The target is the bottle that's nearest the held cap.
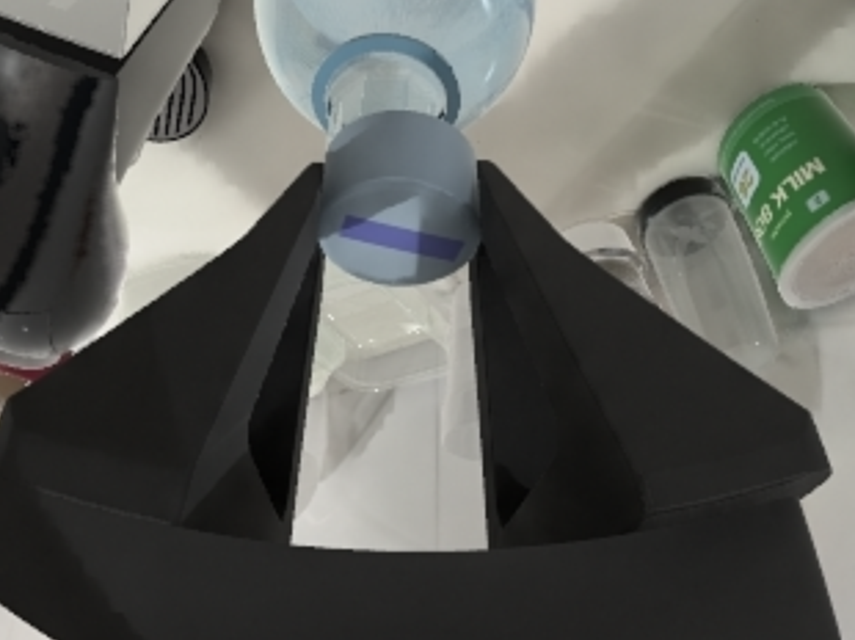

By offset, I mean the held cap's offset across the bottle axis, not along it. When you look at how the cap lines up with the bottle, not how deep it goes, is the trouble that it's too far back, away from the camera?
No
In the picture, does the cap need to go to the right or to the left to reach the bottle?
It needs to go to the left.
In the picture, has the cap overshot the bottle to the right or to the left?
It has overshot to the right.
